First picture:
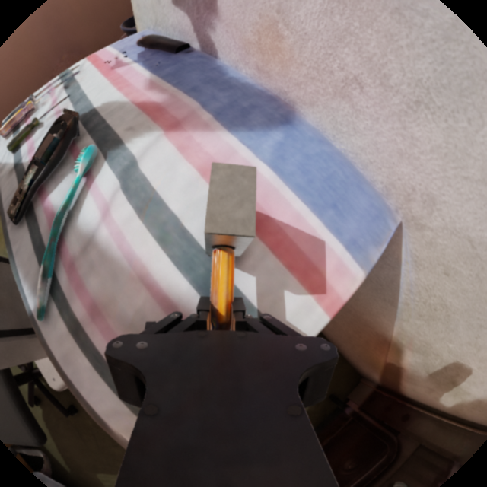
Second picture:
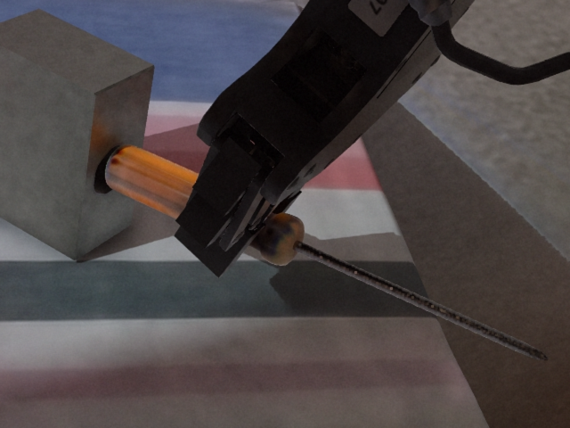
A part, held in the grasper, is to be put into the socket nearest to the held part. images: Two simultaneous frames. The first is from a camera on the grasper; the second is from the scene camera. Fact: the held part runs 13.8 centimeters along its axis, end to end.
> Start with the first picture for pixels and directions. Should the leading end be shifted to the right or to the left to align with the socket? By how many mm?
0.1 mm left
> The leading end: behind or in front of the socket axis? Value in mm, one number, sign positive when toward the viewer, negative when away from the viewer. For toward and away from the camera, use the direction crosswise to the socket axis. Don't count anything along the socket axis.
+2.8
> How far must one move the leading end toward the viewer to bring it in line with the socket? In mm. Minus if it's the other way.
-2.8
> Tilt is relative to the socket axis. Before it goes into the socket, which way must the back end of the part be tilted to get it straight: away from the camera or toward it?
The back end must be tilted 4° away from the camera.
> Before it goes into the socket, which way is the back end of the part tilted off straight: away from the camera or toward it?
The back end is tilted 4° toward the camera.
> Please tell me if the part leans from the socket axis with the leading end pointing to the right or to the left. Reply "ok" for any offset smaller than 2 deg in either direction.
ok
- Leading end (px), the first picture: (223, 248)
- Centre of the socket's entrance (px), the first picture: (223, 247)
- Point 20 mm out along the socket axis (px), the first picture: (221, 277)
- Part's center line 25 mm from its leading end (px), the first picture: (222, 286)
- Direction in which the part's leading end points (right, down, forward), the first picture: [0.02, -0.95, 0.31]
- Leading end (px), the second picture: (114, 163)
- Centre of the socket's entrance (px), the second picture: (111, 169)
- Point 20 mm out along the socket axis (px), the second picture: (164, 198)
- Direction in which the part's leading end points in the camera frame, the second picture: [-0.85, -0.37, 0.37]
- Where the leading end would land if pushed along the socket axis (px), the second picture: (112, 162)
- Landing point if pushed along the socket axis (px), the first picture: (223, 246)
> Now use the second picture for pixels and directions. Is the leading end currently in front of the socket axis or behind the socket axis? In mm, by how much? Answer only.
1.8 mm in front
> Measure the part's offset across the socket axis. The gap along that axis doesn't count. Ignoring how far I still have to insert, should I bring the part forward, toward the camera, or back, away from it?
I should bring it back.
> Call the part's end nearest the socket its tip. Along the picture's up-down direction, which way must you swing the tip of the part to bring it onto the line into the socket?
Upward
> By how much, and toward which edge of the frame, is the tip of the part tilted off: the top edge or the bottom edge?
3° toward the bottom edge
